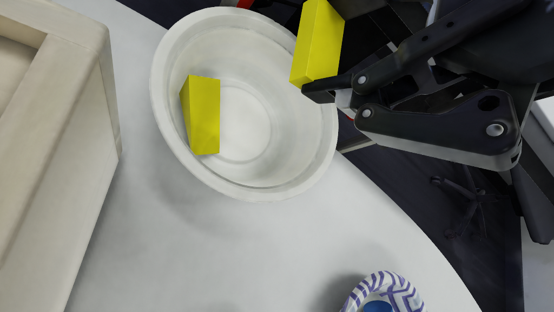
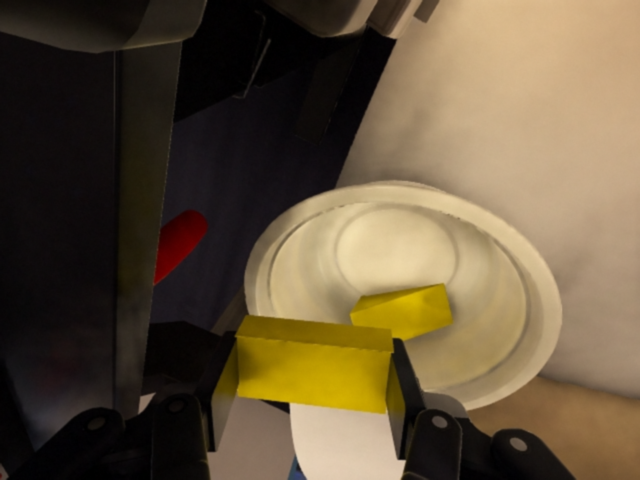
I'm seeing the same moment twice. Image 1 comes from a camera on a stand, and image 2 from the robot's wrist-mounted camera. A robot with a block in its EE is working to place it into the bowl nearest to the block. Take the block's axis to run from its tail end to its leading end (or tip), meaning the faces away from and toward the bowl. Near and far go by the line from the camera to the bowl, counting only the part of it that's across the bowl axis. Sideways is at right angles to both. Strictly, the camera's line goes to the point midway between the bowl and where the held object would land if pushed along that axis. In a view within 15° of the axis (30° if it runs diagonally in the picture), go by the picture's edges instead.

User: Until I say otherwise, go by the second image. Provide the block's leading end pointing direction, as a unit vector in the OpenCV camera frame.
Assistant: [0.11, -0.35, 0.93]

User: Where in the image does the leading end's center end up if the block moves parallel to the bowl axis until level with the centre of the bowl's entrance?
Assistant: [334, 294]

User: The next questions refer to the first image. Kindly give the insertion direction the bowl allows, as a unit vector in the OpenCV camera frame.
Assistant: [-0.51, 0.21, 0.84]

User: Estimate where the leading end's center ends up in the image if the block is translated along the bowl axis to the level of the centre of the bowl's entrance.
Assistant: [283, 77]

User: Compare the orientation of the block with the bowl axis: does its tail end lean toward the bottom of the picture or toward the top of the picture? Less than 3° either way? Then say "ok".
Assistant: Down

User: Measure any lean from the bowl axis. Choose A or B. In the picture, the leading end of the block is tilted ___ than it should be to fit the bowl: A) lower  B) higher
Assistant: B

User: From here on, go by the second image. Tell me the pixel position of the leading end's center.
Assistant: [316, 351]

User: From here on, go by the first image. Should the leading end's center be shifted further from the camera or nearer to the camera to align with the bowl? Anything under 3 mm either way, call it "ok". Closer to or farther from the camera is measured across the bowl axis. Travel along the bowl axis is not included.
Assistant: Nearer

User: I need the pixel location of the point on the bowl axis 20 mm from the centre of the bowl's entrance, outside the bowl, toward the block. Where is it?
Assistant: [277, 88]

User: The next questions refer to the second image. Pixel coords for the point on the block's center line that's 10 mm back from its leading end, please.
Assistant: [313, 367]

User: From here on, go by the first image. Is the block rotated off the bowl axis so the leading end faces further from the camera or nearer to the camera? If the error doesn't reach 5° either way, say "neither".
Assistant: neither

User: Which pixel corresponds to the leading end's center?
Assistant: [310, 52]

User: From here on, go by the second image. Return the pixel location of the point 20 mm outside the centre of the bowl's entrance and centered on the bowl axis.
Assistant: [380, 357]

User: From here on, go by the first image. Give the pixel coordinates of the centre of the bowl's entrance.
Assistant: [263, 99]

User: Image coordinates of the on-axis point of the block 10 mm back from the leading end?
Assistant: [321, 47]

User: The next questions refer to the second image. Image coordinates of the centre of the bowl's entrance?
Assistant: [384, 325]

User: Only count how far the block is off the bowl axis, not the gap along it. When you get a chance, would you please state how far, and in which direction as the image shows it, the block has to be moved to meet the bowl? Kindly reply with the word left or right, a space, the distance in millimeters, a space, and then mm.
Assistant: right 27.9 mm

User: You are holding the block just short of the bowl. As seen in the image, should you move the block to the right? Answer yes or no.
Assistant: Yes

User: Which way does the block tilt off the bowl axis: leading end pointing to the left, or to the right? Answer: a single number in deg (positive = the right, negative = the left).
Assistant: -6
